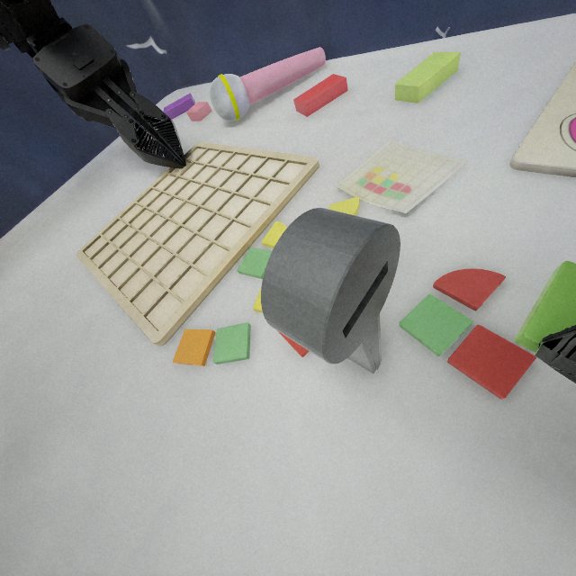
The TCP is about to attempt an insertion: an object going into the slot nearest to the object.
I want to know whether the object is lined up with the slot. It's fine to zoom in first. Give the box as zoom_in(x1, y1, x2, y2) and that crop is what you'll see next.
zoom_in(246, 110, 576, 440)
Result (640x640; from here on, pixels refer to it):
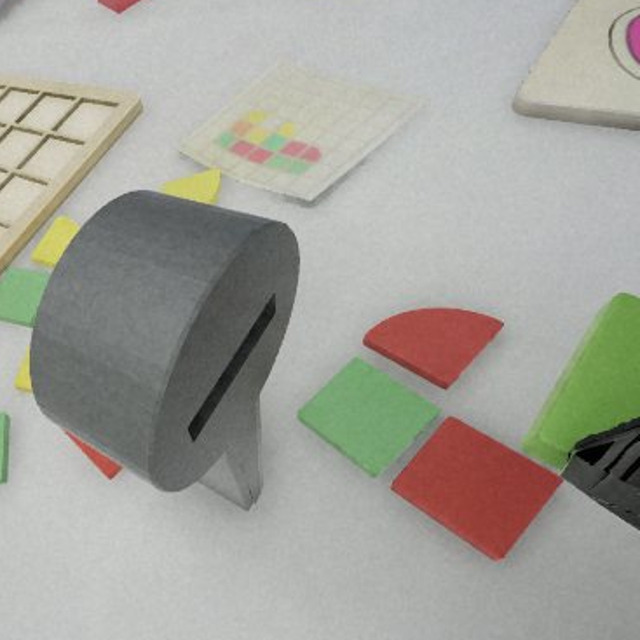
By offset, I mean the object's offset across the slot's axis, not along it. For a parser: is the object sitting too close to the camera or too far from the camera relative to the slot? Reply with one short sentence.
It is too far from the camera.
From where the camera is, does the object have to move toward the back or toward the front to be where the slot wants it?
front
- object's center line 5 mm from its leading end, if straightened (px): [623, 383]
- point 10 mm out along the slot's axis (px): [297, 393]
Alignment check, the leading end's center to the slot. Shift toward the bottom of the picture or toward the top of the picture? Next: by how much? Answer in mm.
down, 16 mm
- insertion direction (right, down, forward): [-0.75, -0.37, 0.55]
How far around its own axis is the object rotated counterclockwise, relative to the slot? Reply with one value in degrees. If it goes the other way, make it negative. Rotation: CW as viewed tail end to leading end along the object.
-3
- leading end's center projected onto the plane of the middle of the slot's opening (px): [286, 280]
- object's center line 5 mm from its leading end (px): [619, 389]
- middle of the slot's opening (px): [234, 366]
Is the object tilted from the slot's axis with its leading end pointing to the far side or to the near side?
near side
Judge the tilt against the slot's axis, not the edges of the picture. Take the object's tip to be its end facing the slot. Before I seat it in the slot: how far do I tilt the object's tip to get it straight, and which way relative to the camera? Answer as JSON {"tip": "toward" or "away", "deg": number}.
{"tip": "away", "deg": 3}
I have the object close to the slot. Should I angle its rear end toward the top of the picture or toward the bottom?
Top
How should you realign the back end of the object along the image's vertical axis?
Tilt it up
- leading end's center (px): [569, 367]
